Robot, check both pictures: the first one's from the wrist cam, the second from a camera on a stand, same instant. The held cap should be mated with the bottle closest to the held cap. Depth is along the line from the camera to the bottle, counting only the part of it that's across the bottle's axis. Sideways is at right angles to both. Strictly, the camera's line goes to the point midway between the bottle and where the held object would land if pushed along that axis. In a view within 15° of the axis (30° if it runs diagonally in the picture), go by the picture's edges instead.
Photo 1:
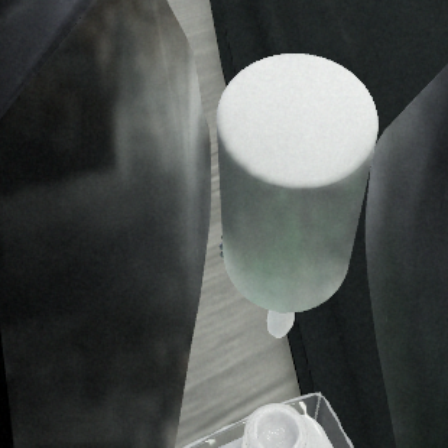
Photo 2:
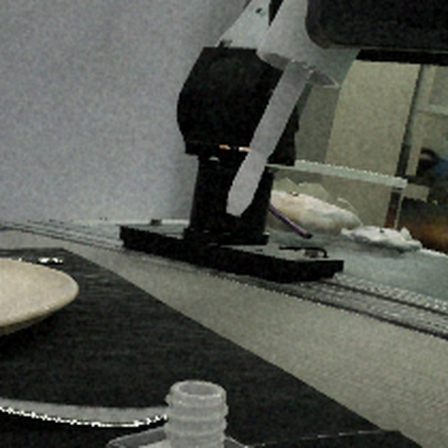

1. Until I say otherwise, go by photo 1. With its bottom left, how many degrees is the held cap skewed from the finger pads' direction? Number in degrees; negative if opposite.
+1

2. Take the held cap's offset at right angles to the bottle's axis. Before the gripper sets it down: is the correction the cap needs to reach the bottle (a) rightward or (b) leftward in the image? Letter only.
a

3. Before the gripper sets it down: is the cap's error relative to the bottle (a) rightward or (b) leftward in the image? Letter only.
b

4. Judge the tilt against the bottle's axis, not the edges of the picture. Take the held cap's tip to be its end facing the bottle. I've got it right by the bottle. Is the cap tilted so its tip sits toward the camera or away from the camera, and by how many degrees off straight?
Tip away from the camera, 14°

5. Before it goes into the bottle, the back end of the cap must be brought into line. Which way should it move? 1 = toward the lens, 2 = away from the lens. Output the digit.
2

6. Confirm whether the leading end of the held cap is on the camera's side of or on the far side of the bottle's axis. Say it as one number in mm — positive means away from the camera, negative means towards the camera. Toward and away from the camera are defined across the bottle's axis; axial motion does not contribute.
-2
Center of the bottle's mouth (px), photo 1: (277, 430)
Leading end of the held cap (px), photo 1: (279, 330)
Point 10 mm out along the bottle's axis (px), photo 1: (282, 399)
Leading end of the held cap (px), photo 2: (232, 214)
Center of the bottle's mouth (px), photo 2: (198, 388)
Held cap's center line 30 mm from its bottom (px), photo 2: (306, 55)
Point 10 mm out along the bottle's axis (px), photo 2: (203, 335)
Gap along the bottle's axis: 32 mm
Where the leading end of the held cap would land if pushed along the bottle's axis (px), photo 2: (209, 391)
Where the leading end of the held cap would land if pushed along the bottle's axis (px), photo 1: (266, 439)

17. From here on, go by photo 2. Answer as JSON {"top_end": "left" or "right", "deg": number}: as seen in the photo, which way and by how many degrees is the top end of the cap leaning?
{"top_end": "right", "deg": 14}
